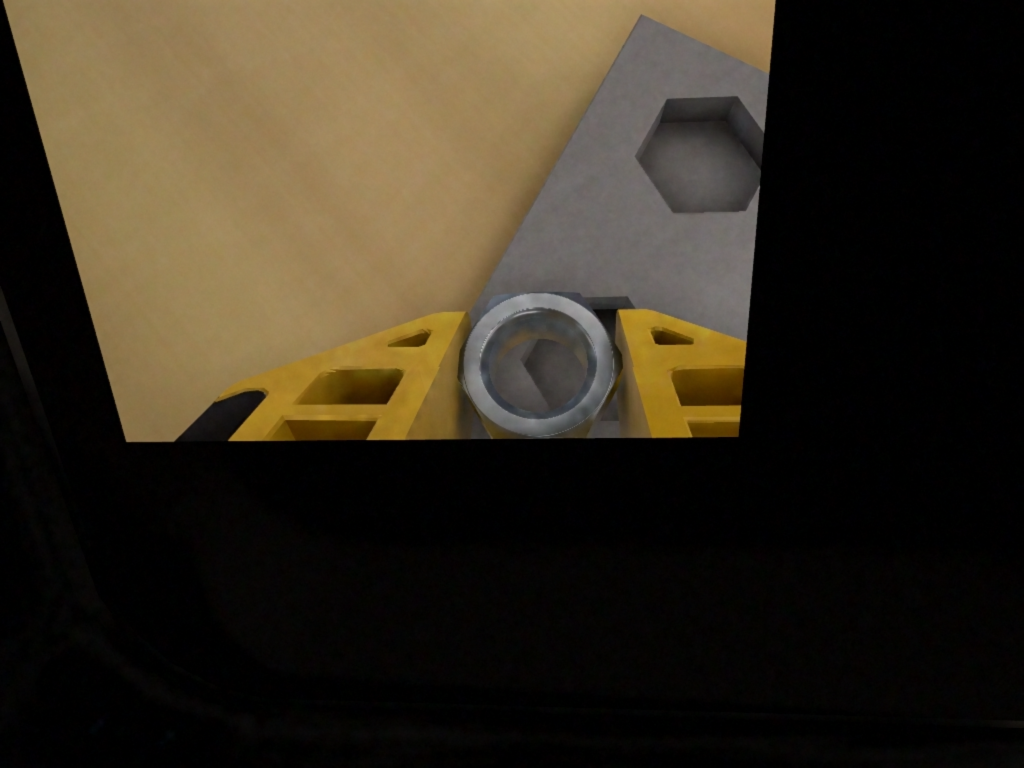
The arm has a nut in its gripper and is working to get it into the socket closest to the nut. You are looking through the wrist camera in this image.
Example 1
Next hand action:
Tilt the nut's top 8° toward the bottom of the picture, pivoting on its bottom. Shift the nut 10 mm to the right and 8 mm toward the top of the picture. Then slide it straight in.
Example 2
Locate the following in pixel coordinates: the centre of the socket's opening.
[593, 358]
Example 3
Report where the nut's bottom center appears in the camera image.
[540, 384]
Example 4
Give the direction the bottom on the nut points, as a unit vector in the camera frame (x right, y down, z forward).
[0.07, 0.28, 0.96]
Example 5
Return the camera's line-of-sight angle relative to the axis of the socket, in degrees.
11°
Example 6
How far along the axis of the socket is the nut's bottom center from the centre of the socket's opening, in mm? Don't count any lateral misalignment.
Can't tell exactly when looking along the axis: about 9 to 24 mm. A look from the side would settle it.
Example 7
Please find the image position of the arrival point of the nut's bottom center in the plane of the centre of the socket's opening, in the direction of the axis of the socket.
[541, 399]
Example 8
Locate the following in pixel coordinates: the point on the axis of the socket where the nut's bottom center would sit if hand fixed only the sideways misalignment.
[601, 336]
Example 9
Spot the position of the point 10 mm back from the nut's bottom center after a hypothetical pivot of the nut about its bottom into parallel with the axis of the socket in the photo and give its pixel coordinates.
[539, 374]
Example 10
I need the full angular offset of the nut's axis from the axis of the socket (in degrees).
8°
